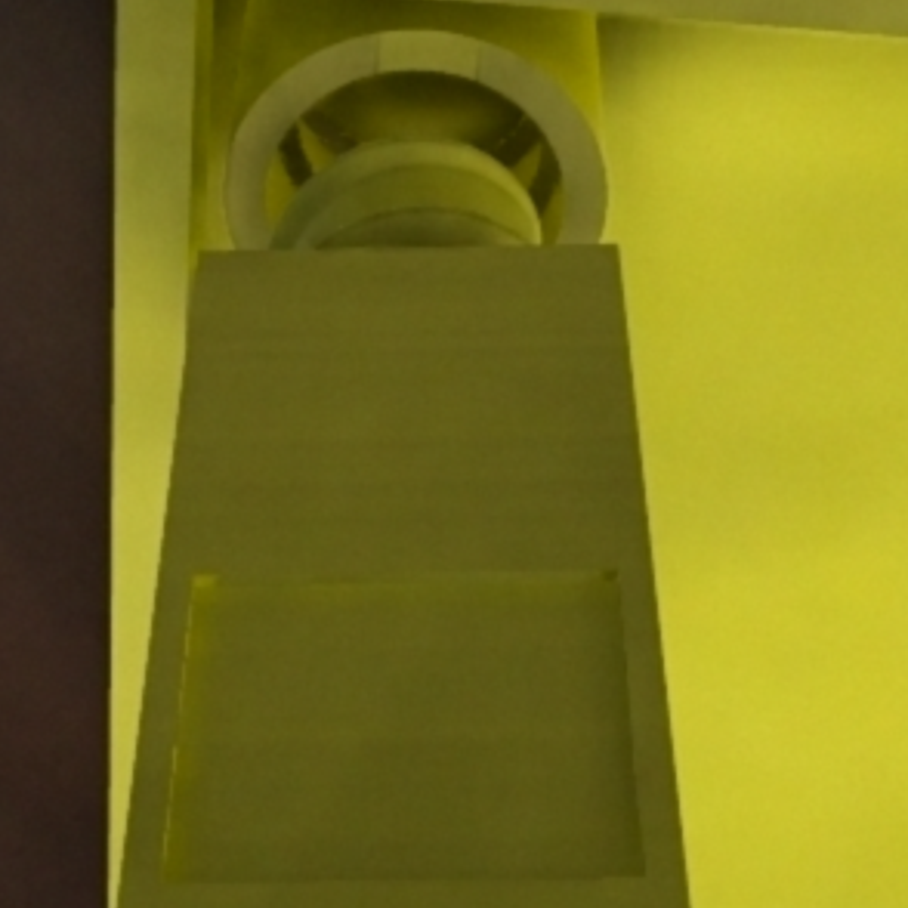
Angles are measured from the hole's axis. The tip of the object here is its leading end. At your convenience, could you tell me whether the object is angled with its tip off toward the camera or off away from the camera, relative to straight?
Away

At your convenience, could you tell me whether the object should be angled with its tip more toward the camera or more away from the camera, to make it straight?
Toward

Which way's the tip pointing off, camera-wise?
Away from the camera.
